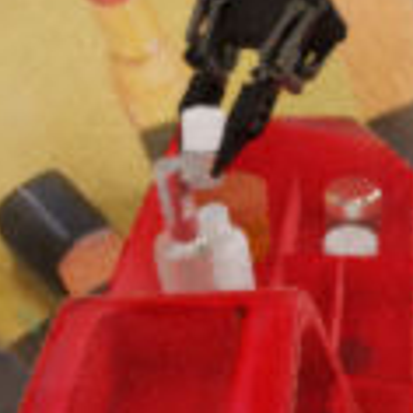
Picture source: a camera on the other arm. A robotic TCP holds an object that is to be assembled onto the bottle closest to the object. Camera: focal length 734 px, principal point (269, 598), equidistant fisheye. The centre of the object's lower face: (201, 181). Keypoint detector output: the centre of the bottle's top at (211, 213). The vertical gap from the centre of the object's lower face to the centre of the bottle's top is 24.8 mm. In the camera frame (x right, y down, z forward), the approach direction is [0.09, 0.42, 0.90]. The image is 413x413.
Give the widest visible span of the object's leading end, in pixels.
43
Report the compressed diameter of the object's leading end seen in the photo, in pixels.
14
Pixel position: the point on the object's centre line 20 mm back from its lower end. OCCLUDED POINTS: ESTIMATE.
(202, 151)
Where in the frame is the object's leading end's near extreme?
(203, 189)
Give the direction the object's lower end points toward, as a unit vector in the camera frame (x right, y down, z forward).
[-0.07, 0.60, 0.80]
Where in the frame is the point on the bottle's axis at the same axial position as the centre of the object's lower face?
(204, 180)
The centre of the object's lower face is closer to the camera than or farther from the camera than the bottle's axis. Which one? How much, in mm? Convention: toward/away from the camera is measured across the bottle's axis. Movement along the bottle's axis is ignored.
Hard to tell from this view: somewhere between 11.0 mm closer and 6.0 mm farther. I'd look again from closer, or from another side.
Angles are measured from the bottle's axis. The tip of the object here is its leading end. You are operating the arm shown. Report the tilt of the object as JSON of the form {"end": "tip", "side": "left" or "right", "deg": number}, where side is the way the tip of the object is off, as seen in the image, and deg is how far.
{"end": "tip", "side": "left", "deg": 11}
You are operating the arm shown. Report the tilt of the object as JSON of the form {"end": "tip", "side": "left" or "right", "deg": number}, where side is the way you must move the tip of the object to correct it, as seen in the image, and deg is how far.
{"end": "tip", "side": "right", "deg": 11}
